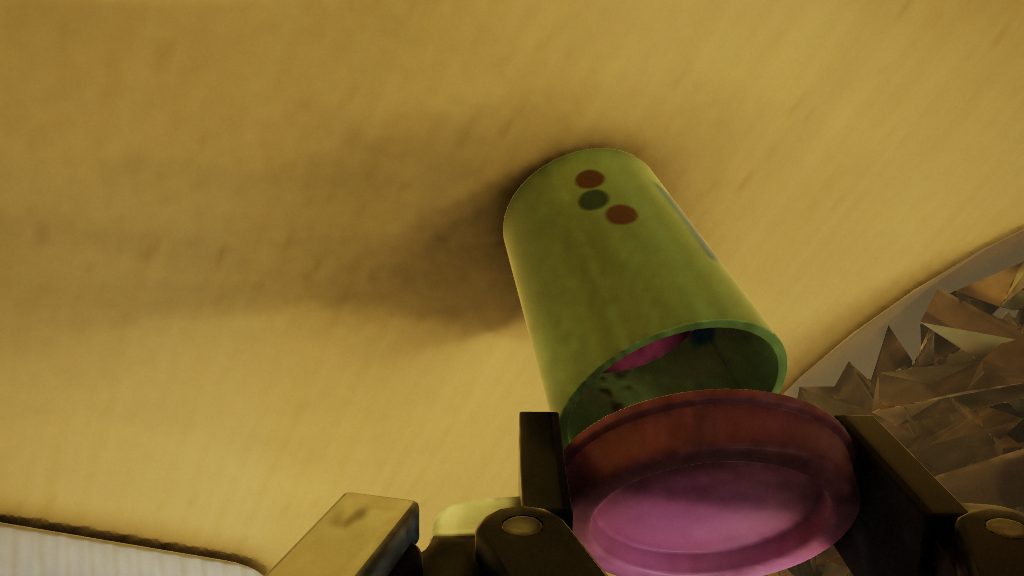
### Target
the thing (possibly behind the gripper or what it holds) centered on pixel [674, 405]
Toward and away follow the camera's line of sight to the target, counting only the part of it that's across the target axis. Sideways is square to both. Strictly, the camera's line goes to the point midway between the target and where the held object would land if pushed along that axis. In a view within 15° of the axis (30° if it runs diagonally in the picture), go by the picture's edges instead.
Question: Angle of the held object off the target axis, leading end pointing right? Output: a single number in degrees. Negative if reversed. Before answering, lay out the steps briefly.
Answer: Leading end at (701, 473)
10 mm back along its center line: (710, 528)
If it were straight, that would be at (726, 524)
The difference has a component of 16.1 px left
At about 6.31 px/mm, that's 16.1 / 6.31 = 2.6 mm
Its tail end leans asin(2.6 / 10) = 15° that way, so its leading end points right
Answer: 15
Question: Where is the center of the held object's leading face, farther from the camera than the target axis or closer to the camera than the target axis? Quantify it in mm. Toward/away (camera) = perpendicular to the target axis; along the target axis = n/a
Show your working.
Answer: Leading end at (701, 473), target at (674, 405)
Gap along the axis ≈ 18.0 mm
Pushed straight on, it lands at (661, 390)
Its miss has a component of 19.1 px closer to the camera
Scale that way ≈ 3.02 px/mm
Offset = 19.1 / 3.02 = 6.3 mm
Answer: closer, 6.3 mm
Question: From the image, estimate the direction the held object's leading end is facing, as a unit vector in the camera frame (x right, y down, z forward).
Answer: [-0.01, -0.75, 0.66]
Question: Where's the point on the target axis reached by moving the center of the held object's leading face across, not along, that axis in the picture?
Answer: (713, 487)
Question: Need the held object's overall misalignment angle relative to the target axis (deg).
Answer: 15°
